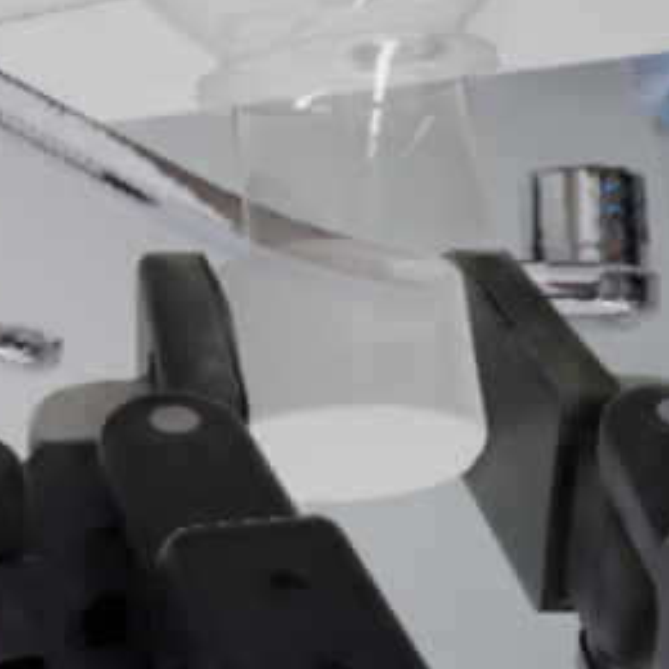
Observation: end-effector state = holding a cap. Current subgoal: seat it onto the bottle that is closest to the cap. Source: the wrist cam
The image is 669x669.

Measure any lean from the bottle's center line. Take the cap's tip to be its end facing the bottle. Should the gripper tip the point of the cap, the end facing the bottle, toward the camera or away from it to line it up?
Toward the camera
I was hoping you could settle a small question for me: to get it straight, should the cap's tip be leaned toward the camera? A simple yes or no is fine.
Yes
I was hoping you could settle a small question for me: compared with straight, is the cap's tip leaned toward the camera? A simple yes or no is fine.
No
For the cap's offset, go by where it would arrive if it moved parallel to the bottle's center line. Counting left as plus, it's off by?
5.4 mm
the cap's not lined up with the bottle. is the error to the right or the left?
to the left
